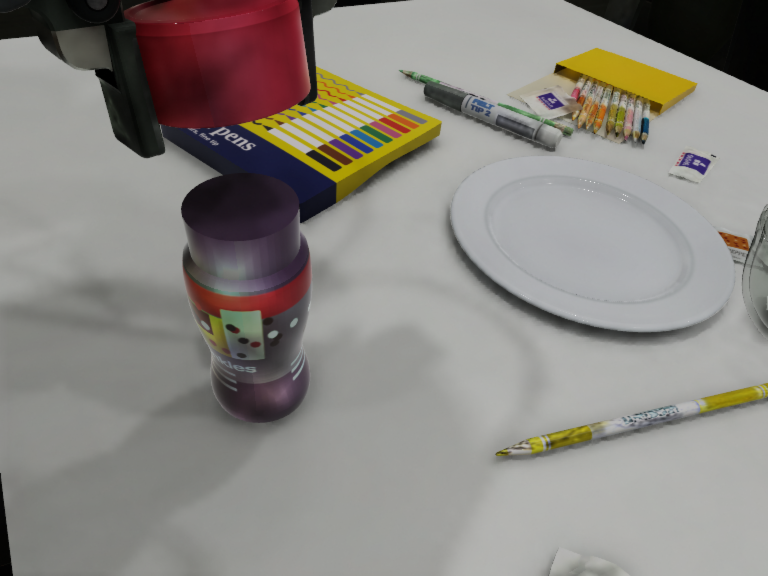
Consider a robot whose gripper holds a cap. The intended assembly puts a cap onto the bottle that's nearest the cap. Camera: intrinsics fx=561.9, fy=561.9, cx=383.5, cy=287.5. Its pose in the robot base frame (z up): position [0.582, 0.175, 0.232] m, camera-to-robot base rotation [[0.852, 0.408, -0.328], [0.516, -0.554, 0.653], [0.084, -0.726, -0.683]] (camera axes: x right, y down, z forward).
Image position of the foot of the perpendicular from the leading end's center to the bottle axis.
(230, 98)

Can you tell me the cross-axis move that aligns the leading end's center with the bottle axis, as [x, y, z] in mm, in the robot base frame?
[0.2, -0.6, 0.0]

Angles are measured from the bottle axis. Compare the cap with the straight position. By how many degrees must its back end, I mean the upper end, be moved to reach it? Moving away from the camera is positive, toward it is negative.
-8°

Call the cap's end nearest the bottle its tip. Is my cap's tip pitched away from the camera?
No.

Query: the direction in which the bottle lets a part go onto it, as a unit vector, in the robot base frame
[0.00, 0.00, -1.00]

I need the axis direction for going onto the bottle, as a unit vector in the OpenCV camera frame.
[-0.08, 0.73, 0.68]

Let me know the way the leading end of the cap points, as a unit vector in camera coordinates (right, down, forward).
[0.07, 0.79, 0.60]

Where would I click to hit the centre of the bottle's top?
(241, 203)

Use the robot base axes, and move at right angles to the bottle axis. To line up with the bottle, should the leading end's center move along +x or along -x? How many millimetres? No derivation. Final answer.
0.2 mm +x

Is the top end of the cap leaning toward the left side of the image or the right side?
Left side

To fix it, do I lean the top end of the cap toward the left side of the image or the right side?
Right side

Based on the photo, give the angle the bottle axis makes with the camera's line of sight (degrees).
55

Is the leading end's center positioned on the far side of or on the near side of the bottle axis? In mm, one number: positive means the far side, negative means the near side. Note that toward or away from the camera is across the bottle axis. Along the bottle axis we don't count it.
0.6

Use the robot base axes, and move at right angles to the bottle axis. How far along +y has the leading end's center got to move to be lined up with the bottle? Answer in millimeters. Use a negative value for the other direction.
-0.6

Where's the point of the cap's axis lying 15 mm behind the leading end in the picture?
(219, 47)

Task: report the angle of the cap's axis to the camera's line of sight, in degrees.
73

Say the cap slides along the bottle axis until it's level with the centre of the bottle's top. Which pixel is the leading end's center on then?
(242, 203)
